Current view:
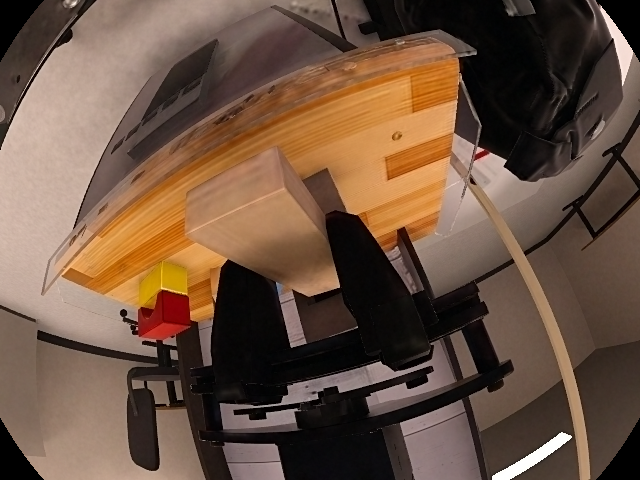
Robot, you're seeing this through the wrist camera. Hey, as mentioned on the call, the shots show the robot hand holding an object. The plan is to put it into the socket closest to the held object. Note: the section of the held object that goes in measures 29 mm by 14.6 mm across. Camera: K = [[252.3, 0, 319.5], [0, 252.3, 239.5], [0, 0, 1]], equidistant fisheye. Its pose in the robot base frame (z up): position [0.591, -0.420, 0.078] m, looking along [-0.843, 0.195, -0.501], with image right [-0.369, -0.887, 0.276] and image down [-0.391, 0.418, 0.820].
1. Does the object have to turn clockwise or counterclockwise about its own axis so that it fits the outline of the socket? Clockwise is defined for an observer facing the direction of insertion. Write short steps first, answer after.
Across its leading end, its midline runs from [306, 284] to [356, 268]
Matched to the socket, that would run from [306, 286] to [355, 266]
So it's rolled about 5° clockwise
Answer: counterclockwise
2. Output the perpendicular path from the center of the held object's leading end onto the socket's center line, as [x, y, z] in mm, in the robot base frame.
[0.0, 2.4, 1.8]
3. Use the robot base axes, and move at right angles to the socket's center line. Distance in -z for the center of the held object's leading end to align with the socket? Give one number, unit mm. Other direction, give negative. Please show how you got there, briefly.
Move right ≈ -1.7 mm, along [0.00, -0.95, 0.30]
Move down in the image ≈ 2.4 mm, along [0.00, 0.30, 0.95]
z: -1.7 × 0.3 + 2.4 × 0.95 = 1.8 mm
Answer: -1.8
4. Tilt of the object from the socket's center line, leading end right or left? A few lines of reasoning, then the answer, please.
Leading end at [330, 277]
50 mm back along its center line: [293, 249]
If it were straight, that would be at [285, 241]
The difference has a component of 8.3 px right
At about 2.45 px/mm, that's 8.3 / 2.45 = 3.4 mm
Its rear end leans asin(3.4 / 50) = 4° that way, so its leading end points left
Answer: left
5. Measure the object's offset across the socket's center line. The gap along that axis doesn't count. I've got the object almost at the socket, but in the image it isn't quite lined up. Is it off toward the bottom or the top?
top
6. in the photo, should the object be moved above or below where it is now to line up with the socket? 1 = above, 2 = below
2
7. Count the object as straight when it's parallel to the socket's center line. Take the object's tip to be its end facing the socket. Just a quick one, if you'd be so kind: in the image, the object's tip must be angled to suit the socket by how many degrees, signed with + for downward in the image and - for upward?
+4°
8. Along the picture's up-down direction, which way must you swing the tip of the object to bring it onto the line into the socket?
Downward
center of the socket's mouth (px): [328, 282]
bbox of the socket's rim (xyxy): [300, 258, 359, 306]
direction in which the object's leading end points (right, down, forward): [0.30, 0.34, 0.89]
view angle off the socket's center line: 25°
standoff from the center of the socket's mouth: 1.7 mm
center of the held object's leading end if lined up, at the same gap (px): [327, 281]
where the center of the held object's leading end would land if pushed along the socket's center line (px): [331, 278]
